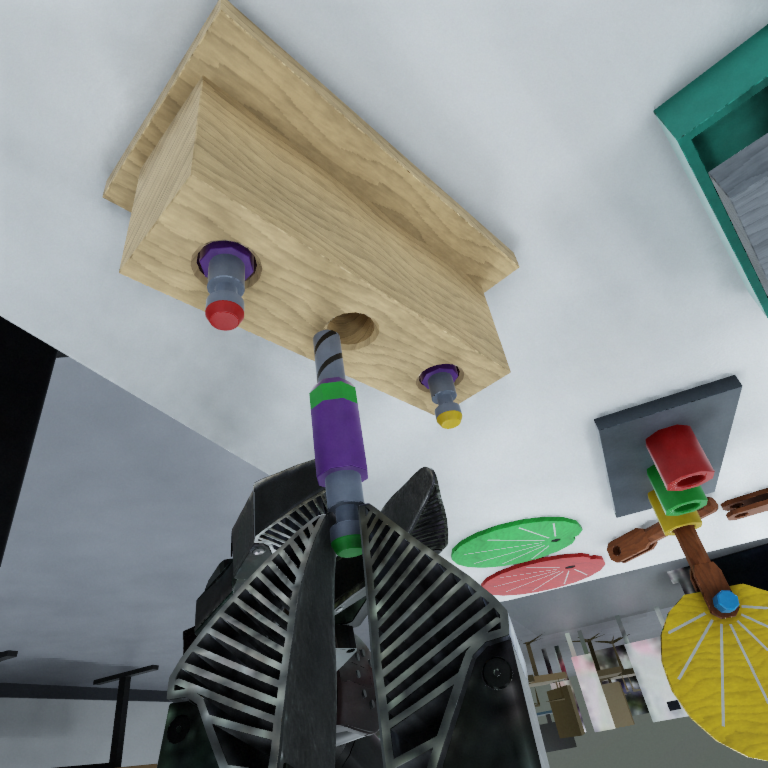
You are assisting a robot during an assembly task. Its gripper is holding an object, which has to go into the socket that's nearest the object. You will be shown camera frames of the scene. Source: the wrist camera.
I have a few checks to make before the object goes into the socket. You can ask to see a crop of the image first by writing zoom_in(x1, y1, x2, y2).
zoom_in(250, 220, 460, 430)
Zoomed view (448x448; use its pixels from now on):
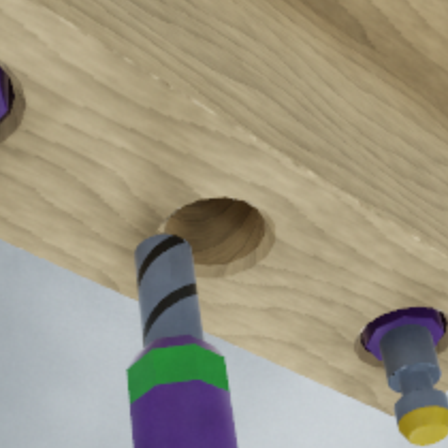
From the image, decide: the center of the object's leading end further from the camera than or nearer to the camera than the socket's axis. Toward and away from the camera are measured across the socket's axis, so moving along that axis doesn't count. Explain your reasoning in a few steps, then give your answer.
Leading end at [161, 239], socket at [215, 239]
Gap along the axis ≈ 1.5 mm
Pushed straight in, it lands at [160, 231]
Its miss has a component of 13.5 px nearer to the camera
Scale that way ≈ 4.15 px/mm
Offset = 13.5 / 4.15 = 3.3 mm
So: Nearer
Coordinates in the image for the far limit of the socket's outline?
[219, 275]
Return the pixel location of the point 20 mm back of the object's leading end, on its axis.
[173, 341]
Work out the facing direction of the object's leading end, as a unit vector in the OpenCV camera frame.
[-0.15, -0.81, 0.57]
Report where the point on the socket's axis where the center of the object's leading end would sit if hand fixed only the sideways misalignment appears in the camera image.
[216, 246]
